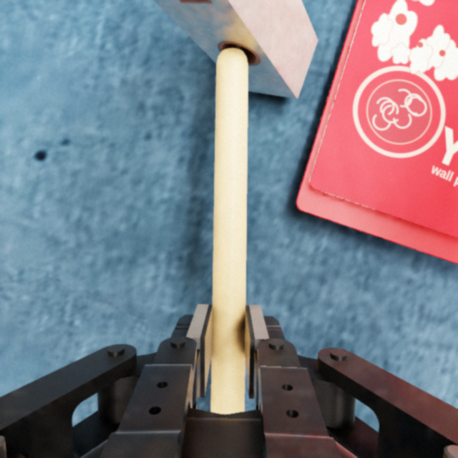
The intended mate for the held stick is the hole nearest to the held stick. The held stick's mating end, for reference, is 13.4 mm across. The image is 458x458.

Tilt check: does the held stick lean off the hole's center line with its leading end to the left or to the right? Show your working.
Leading end at [232, 49]
50 mm back along its center line: [230, 173]
If it were straight, that would be at [194, 167]
The difference has a component of 36.7 px to the right
At about 2.37 px/mm, that's 36.7 / 2.37 = 15.5 mm
Its tail end leans asin(15.5 / 50) = 18° that way, so its leading end points to the left
Answer: left
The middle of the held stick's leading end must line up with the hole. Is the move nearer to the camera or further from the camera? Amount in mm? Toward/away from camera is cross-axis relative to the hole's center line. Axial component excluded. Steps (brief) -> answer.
Leading end at [232, 49], hole at [239, 54]
Gap along the axis ≈ 0.8 mm
Pushed straight in, it lands at [233, 47]
Its miss has a component of 3.5 px nearer to the camera
Scale that way ≈ 1.0 px/mm
Offset = 3.5 / 1.0 = 3.5 mm
Answer: further, 3.5 mm
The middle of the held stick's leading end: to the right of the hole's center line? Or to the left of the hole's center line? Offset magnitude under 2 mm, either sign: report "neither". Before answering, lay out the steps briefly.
Leading end at [232, 49], hole at [239, 54]
Gap along the axis ≈ 0.8 mm
Pushed straight in, it lands at [233, 47]
Its miss has a component of 7.7 px to the left
Scale that way ≈ 2.45 px/mm
Offset = 7.7 / 2.45 = 3.1 mm
Answer: left
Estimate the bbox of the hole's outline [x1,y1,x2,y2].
[221, 43, 256, 63]
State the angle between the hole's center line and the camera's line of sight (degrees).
69 degrees
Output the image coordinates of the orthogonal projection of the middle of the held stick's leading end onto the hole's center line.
[238, 56]
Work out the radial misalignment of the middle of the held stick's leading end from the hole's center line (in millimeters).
4.7 mm
